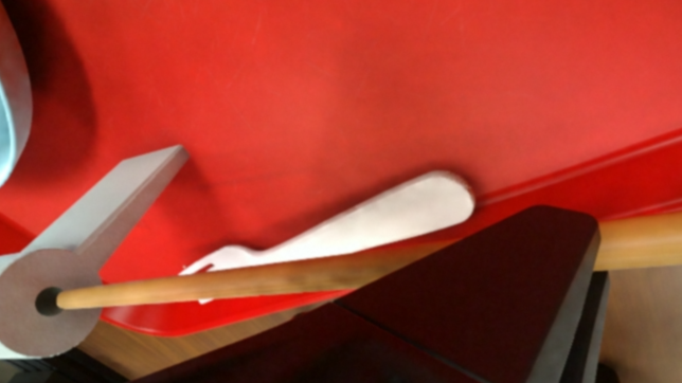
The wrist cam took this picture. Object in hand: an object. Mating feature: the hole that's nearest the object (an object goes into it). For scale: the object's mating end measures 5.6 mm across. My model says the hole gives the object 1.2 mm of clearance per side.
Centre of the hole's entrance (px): (51, 301)
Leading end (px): (64, 299)
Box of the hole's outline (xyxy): [34, 286, 67, 316]
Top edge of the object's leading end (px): (64, 290)
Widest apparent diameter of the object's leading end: 21 px
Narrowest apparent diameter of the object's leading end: 18 px
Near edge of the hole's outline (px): (34, 303)
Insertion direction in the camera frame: [-0.90, 0.15, 0.42]
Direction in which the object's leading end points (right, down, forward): [-0.90, 0.16, 0.41]
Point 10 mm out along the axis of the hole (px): (73, 299)
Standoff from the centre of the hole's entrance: 2.4 mm
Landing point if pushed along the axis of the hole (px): (59, 300)
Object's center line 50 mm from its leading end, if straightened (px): (194, 288)
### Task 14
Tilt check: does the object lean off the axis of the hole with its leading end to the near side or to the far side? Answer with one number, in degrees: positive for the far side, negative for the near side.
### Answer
-1
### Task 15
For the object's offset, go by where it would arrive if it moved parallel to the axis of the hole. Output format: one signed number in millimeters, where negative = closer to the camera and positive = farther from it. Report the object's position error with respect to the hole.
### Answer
2.0
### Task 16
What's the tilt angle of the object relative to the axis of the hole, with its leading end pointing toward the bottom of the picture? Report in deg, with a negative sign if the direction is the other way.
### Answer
0
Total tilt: 1 degree
